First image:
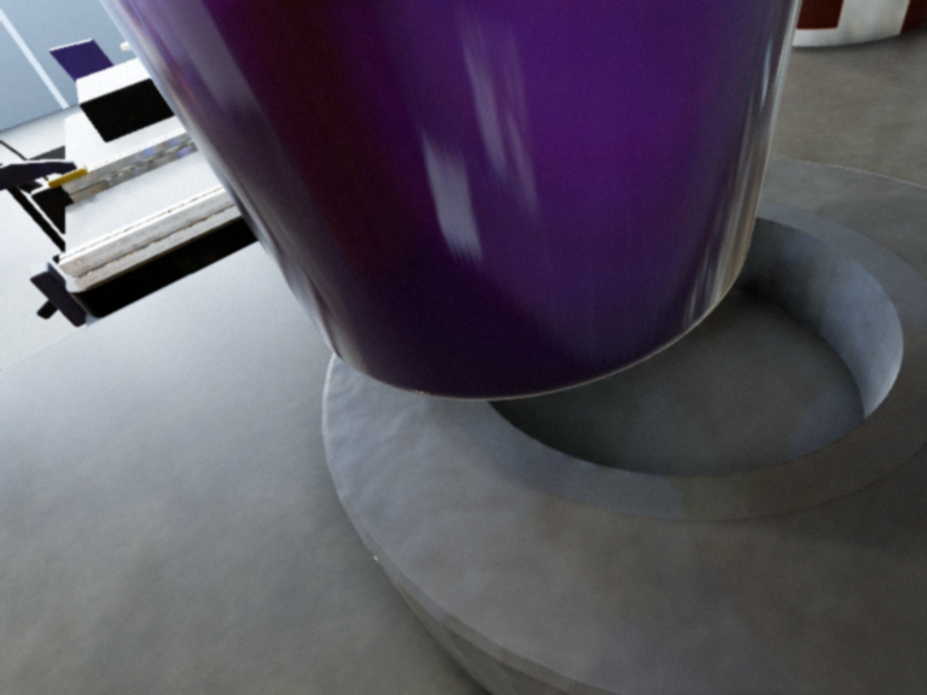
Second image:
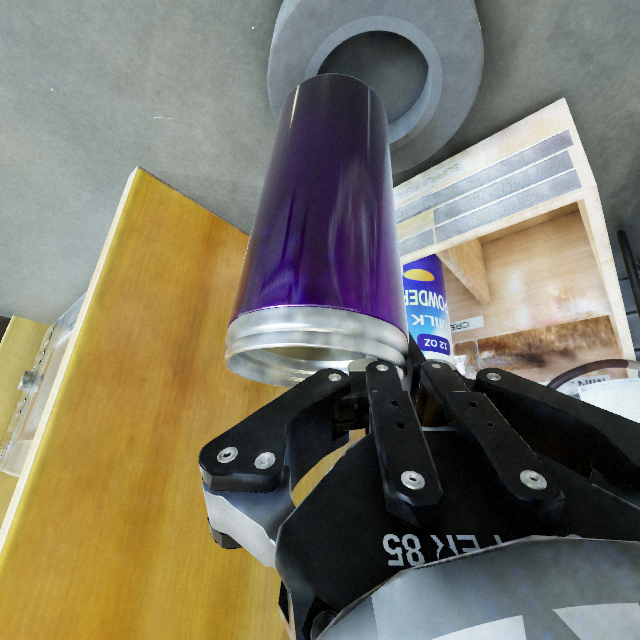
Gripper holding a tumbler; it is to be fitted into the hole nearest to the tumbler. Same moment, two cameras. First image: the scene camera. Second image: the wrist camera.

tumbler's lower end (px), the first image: (515,252)
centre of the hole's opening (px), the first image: (653,307)
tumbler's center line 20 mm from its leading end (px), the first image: (490,133)
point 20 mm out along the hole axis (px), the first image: (656,212)
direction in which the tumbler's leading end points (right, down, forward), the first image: [0.24, 0.71, 0.66]
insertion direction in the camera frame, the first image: [0.22, 0.73, 0.65]
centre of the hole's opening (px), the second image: (370,98)
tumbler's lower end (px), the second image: (332,126)
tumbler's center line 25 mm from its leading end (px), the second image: (330,155)
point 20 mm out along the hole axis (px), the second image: (371,120)
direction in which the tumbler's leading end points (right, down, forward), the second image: [0.07, -0.92, 0.38]
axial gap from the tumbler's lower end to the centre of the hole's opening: 19.7 mm
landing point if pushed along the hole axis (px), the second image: (333,106)
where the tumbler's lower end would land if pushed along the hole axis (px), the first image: (530,340)
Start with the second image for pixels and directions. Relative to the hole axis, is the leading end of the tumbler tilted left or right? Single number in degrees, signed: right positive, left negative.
1
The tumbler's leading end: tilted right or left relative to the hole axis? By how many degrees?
right, 1°
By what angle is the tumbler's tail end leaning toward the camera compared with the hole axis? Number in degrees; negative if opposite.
-1
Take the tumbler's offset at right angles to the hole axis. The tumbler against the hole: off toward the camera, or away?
away
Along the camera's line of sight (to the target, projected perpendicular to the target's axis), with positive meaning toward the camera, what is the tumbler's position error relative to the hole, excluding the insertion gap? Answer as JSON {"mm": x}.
{"mm": -3.9}
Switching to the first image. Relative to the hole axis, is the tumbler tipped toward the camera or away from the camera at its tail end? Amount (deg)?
toward, 1°
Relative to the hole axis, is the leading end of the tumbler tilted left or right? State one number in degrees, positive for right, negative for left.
1
